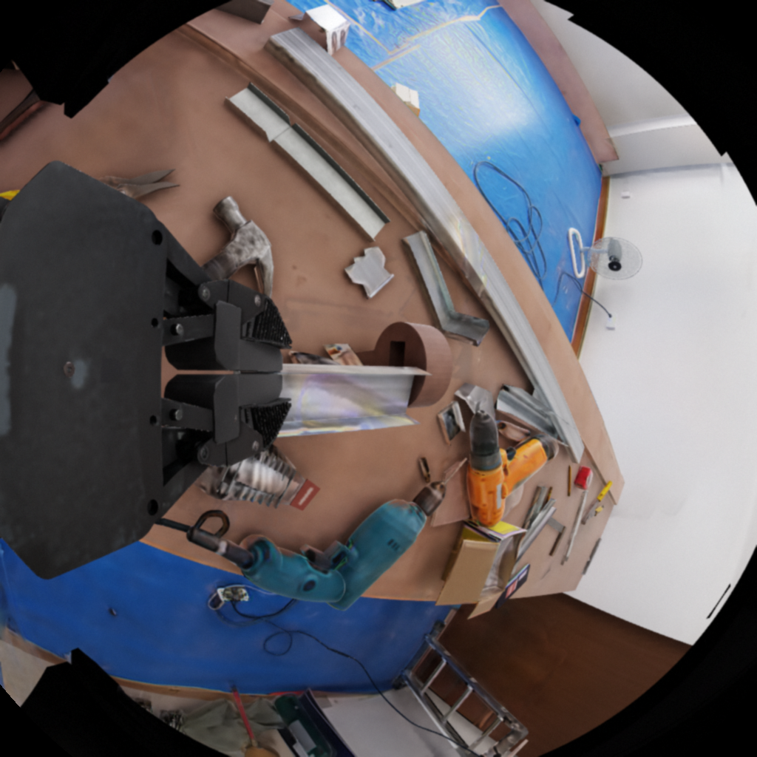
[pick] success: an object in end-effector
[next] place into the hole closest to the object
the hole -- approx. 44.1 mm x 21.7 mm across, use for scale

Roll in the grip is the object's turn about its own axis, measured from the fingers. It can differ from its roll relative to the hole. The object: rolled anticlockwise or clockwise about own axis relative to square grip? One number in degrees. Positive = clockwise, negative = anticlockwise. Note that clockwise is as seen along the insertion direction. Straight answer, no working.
18
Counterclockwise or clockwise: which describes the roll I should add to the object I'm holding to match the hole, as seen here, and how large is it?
Counterclockwise, 12°.
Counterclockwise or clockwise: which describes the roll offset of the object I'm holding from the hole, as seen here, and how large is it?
Clockwise, 12°.
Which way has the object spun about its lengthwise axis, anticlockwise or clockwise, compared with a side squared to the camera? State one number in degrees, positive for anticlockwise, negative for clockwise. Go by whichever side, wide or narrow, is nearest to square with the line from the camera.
-22
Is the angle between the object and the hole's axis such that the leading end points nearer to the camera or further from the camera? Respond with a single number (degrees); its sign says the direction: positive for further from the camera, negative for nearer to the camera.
0
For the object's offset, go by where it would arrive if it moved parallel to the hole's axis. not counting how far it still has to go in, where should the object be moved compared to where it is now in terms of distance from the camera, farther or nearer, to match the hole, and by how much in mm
farther, 32 mm
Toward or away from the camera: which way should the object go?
Away from the camera
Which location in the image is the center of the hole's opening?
[396, 365]
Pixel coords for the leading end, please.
[418, 395]
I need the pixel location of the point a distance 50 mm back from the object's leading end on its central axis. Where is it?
[368, 397]
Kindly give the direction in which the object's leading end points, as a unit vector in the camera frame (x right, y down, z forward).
[0.81, 0.00, 0.58]
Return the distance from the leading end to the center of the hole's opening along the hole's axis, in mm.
2 mm
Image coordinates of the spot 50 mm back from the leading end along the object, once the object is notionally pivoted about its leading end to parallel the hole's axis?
[368, 397]
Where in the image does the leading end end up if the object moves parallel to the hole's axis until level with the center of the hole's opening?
[419, 395]
